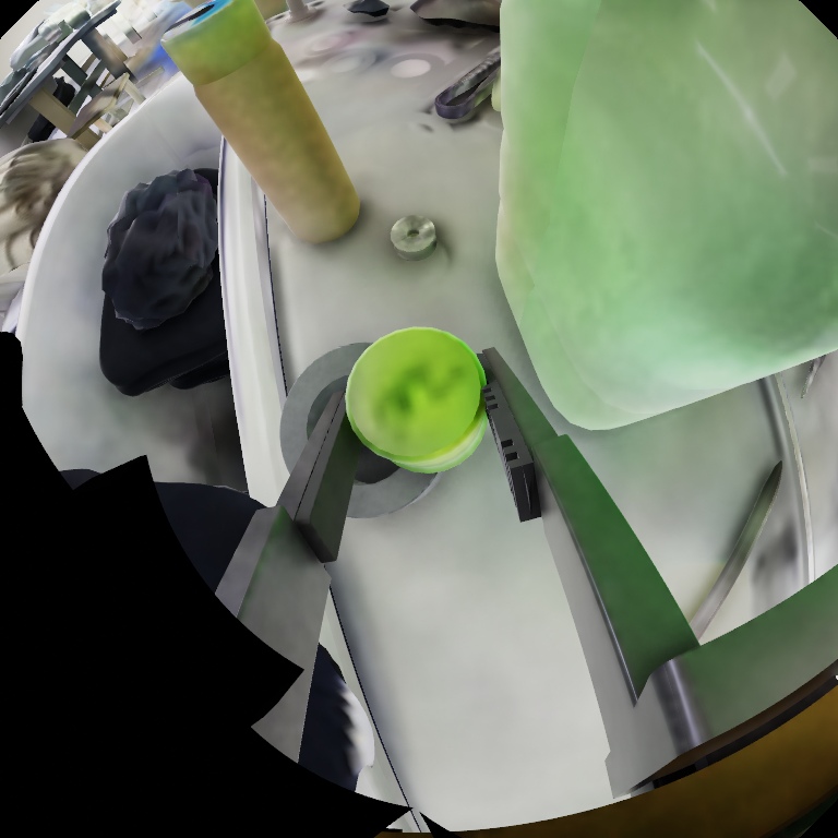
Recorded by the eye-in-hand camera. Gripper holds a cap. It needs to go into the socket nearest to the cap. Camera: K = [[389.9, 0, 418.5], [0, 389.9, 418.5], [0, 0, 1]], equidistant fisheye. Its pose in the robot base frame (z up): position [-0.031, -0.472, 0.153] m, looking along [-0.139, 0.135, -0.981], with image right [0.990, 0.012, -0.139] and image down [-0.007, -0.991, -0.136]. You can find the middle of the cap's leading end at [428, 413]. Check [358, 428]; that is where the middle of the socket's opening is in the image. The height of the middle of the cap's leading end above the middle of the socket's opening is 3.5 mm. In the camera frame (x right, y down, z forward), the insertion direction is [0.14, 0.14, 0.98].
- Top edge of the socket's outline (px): [360, 371]
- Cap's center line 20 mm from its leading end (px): [415, 398]
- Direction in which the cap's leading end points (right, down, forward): [0.19, 0.19, 0.96]
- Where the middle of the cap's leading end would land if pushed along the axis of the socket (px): [429, 415]
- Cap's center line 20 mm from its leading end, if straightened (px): [419, 402]
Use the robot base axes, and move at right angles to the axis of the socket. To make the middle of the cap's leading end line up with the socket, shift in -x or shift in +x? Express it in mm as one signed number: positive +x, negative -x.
-23.4
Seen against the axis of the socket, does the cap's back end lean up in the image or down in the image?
Up
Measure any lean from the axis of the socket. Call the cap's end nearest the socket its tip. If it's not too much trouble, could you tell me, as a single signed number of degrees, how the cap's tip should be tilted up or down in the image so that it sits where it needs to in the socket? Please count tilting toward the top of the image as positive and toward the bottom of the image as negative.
+3.0°
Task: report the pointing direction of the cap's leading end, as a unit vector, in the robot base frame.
[0.05, -0.05, -1.00]
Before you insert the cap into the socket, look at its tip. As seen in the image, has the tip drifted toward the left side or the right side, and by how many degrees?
The right side, 3.1 degrees
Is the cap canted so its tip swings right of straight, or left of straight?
Right
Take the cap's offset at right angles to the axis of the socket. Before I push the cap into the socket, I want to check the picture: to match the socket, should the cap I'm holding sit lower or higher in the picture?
lower
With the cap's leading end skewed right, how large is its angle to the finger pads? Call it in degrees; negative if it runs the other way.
0.3
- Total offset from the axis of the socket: 23.7 mm
